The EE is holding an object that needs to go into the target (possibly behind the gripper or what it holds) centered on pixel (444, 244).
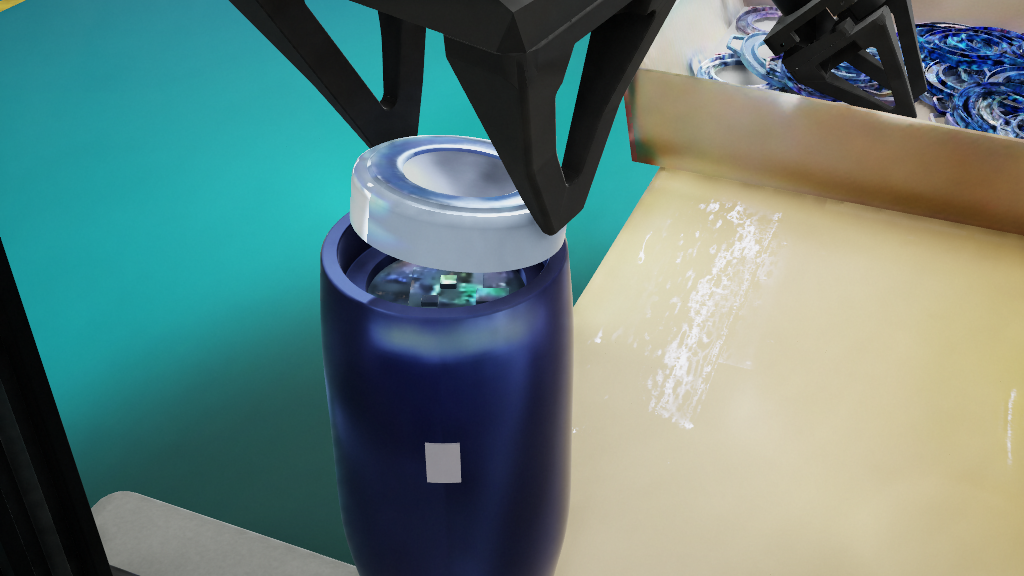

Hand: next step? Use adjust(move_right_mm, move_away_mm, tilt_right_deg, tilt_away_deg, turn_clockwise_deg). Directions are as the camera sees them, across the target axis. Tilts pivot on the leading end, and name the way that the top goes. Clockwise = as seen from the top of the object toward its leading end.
adjust(-4.1, 8.1, -7, -7, 0)
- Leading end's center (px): (458, 221)
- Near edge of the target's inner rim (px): (446, 308)
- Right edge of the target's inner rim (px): (551, 240)
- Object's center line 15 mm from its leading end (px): (463, 171)
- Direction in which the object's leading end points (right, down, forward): [-0.12, 0.87, 0.47]
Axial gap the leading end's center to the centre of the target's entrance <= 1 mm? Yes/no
No
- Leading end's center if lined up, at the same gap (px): (443, 207)
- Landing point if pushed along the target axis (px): (459, 259)
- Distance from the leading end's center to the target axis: 9.1 mm
